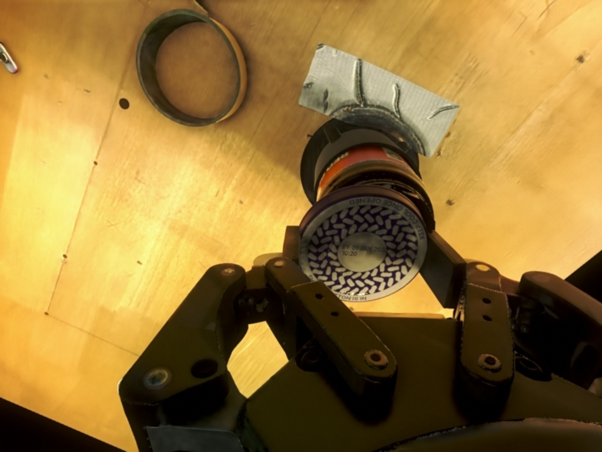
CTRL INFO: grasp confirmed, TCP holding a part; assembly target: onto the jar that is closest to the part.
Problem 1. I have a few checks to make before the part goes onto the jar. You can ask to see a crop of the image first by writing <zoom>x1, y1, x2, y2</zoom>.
<zoom>160, 120, 420, 380</zoom>
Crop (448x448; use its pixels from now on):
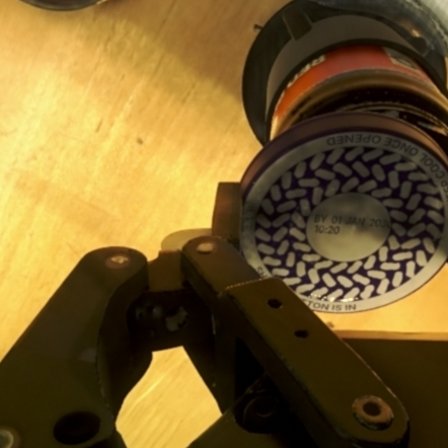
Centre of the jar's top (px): [377, 207]
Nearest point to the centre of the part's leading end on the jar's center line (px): [380, 218]
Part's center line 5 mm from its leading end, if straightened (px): [345, 220]
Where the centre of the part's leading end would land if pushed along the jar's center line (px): [342, 201]
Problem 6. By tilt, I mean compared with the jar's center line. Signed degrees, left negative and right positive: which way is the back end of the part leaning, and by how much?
+3°
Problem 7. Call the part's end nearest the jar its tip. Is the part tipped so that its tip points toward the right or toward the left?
Its tip points toward the left.
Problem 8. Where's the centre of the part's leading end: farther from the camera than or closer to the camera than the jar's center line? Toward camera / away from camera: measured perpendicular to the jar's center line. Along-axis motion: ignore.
Closer
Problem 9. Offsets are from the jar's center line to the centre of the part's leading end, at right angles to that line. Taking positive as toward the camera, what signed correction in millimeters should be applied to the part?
-4.7 mm
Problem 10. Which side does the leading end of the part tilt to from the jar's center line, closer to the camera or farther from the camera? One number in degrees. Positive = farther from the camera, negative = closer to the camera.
-6
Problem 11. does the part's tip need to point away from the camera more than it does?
yes
